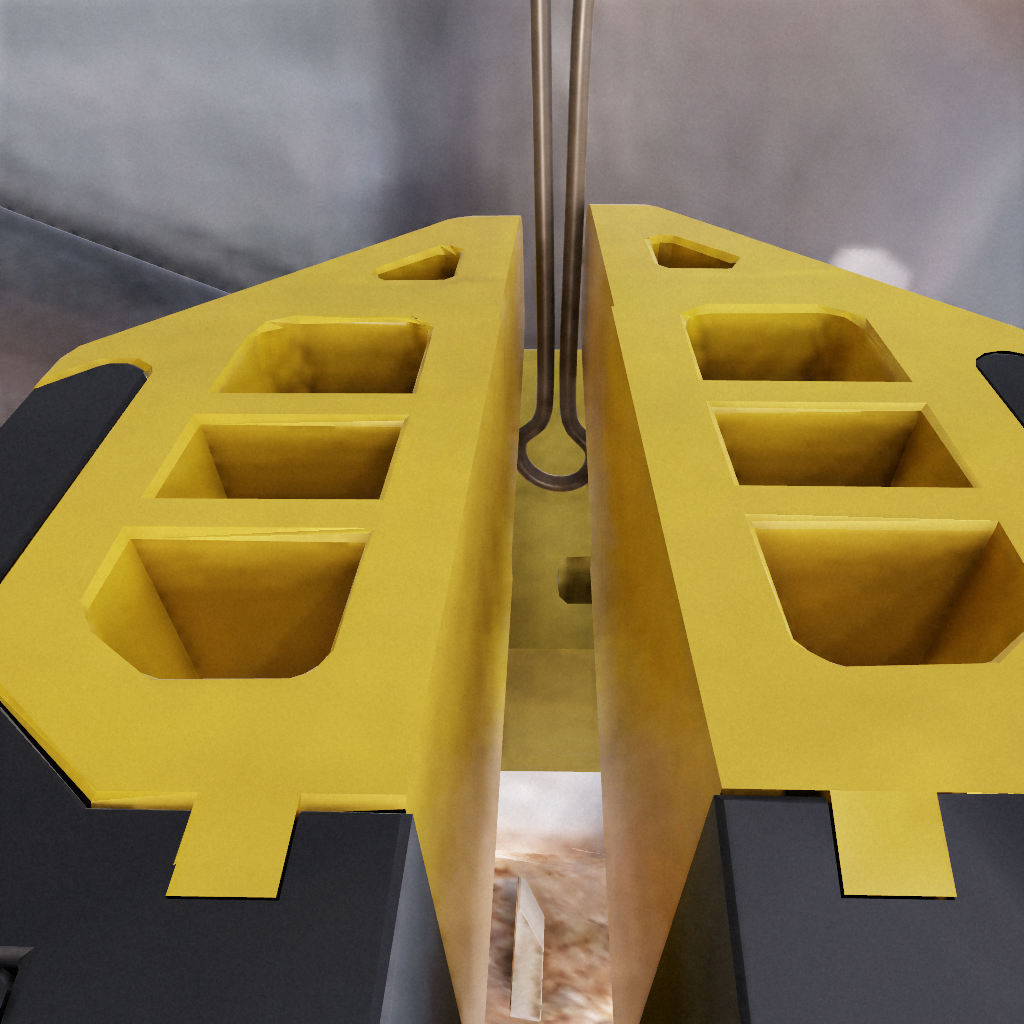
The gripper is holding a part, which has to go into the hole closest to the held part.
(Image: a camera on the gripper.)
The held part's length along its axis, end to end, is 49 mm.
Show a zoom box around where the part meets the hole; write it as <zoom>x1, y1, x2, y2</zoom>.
<zoom>270, 140, 880, 750</zoom>
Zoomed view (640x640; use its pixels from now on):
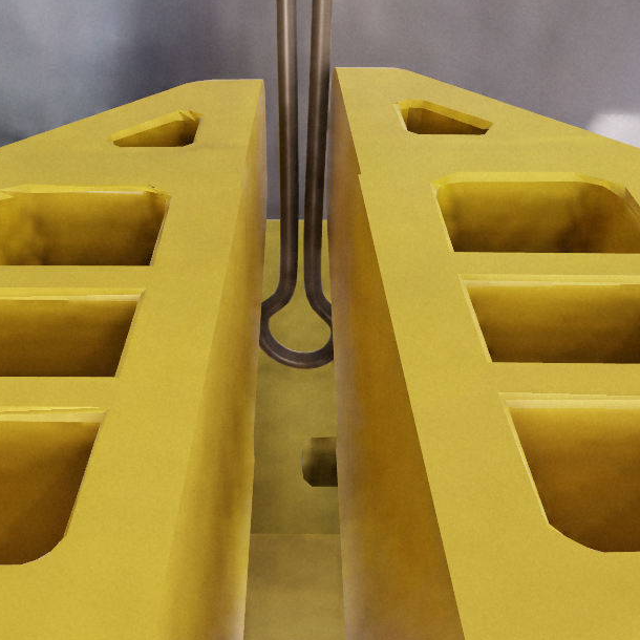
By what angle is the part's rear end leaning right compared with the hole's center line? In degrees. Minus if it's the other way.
-1
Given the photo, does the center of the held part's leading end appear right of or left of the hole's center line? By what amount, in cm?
Left, 0.65 cm
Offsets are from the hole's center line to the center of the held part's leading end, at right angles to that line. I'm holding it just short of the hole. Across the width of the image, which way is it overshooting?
To the left.
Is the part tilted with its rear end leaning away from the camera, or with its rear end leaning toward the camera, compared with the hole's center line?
Away
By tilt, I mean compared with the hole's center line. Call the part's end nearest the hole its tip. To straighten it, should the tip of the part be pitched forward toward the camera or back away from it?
The tip should be pitched back away from the camera.
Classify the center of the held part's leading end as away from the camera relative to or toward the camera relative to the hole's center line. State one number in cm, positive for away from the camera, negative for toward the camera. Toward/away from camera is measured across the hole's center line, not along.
0.04
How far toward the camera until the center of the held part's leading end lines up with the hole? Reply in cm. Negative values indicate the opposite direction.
0.04
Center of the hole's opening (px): (364, 460)
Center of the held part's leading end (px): (299, 367)
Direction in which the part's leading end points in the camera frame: [0.01, 0.76, 0.65]
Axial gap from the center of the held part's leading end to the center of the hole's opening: 1.55 cm
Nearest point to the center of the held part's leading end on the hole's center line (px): (373, 375)
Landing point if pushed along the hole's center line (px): (297, 452)
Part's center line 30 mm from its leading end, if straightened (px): (302, 126)
